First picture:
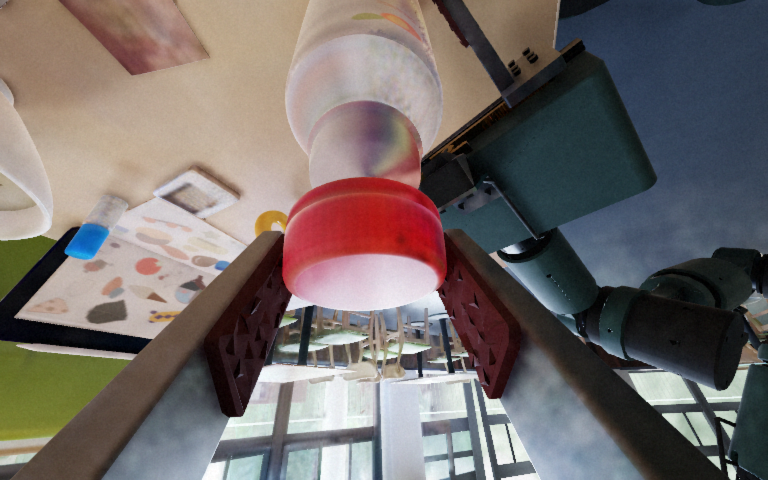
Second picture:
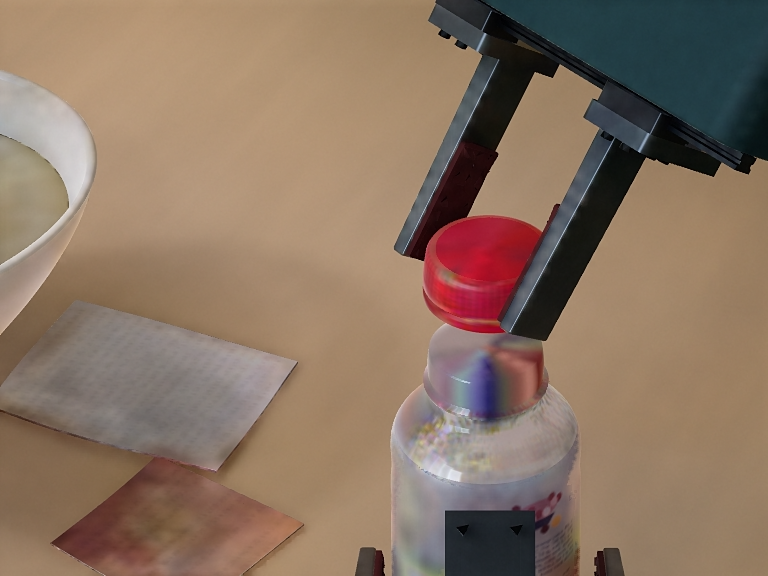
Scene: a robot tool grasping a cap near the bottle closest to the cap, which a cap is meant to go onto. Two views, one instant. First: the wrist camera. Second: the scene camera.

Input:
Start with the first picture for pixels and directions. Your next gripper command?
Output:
Shift the cap 1.5 mm further from the camera. Then push it straight on.

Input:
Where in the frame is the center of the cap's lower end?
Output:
[365, 230]

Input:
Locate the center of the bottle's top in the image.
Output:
[365, 183]

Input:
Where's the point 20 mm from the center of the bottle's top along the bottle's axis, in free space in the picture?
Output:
[365, 234]

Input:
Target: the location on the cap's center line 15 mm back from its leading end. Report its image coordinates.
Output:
[366, 280]

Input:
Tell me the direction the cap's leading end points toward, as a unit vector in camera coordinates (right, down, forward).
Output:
[-0.06, -0.84, 0.53]

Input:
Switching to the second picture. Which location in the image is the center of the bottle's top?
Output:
[485, 346]

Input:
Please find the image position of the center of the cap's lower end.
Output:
[489, 293]

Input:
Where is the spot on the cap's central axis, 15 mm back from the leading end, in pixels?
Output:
[490, 254]

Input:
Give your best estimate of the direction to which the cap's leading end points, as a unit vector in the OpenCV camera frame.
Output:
[0.01, 0.80, 0.59]

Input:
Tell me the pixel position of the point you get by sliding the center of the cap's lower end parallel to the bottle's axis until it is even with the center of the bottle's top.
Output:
[489, 344]

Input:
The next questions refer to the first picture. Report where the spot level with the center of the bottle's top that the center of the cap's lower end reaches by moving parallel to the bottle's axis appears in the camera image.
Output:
[365, 180]

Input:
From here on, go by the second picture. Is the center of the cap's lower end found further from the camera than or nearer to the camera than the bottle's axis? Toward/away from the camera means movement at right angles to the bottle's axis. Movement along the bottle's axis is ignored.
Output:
further
